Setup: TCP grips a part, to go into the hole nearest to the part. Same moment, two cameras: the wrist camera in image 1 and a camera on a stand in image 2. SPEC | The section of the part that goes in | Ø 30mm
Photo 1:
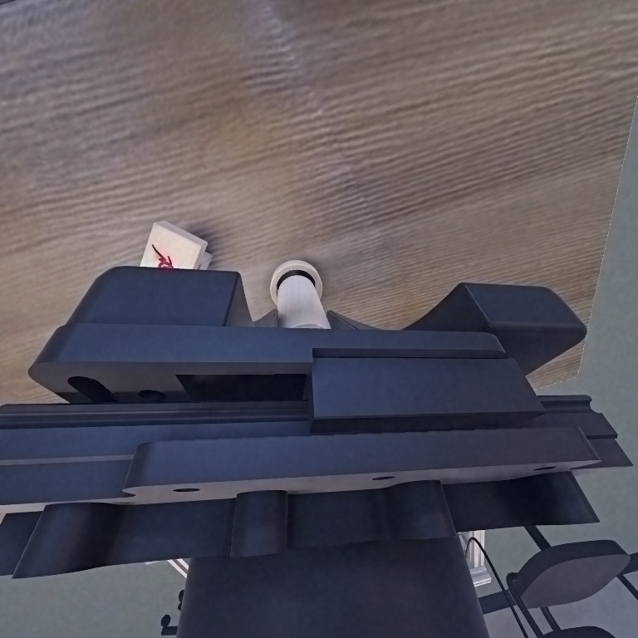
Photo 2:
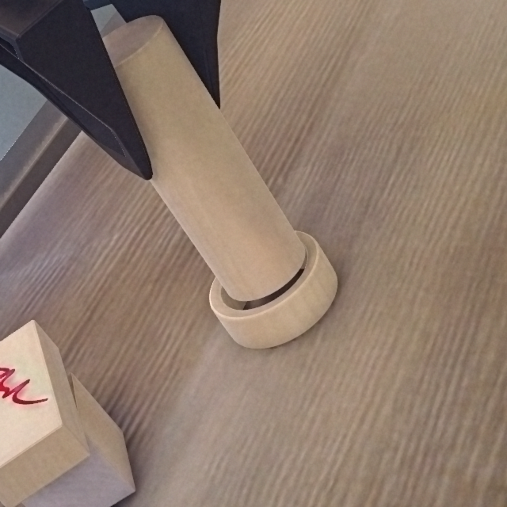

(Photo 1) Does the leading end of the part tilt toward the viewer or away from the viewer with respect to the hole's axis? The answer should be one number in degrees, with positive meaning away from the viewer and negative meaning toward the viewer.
1
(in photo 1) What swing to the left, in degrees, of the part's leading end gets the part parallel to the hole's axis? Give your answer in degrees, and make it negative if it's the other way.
-1
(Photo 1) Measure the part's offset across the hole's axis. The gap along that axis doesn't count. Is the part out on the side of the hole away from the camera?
Yes
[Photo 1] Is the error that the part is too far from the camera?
Yes
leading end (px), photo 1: (297,293)
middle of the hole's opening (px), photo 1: (296,289)
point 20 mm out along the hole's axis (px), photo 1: (297,298)
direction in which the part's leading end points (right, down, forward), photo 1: [-0.13, -0.40, 0.91]
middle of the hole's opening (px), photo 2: (262,272)
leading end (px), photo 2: (265,269)
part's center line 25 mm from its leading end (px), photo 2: (229,213)
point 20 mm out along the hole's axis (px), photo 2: (233,229)
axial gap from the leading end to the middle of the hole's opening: 1.8 mm
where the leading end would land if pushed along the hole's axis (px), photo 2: (267,272)
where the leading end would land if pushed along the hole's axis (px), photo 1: (297,292)
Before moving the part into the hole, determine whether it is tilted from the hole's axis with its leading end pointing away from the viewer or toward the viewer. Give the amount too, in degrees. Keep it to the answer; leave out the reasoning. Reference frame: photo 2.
1° toward
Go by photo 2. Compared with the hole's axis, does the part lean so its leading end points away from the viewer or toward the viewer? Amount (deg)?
1° toward
